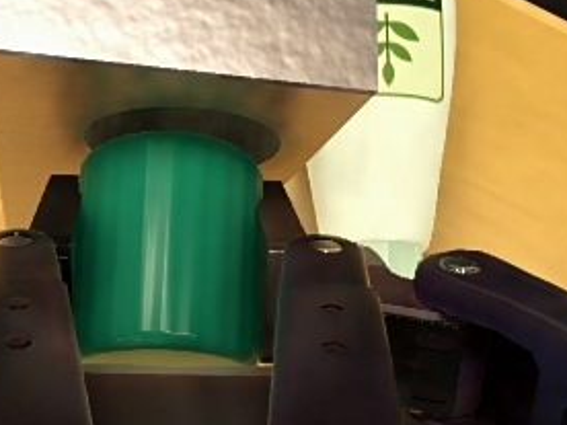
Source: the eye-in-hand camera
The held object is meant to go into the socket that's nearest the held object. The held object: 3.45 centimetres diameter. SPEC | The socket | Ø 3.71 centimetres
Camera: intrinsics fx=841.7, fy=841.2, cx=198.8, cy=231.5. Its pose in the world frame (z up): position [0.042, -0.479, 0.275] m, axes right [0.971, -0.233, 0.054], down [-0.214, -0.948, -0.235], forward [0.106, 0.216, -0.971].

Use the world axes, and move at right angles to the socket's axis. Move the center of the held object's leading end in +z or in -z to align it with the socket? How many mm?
1 mm +z

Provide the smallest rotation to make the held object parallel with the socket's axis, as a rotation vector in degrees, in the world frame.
[8, -2, 0]

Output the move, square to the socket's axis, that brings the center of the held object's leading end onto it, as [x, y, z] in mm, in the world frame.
[1.7, -0.5, 1.3]

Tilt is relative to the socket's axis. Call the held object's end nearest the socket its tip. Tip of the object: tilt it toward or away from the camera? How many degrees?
Toward, 9°

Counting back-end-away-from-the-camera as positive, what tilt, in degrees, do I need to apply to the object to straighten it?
9 degrees

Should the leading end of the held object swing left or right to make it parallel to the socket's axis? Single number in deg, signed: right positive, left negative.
0

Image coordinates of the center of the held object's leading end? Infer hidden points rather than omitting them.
(172, 171)

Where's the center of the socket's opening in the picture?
(182, 144)

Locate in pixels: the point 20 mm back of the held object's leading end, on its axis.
(167, 270)

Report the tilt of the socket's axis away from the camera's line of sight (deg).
70

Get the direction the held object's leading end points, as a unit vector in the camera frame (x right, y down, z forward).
[0.03, -0.92, 0.38]

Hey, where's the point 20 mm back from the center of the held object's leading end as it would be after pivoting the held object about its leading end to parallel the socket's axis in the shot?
(167, 275)

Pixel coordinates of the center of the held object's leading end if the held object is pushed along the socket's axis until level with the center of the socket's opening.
(173, 145)
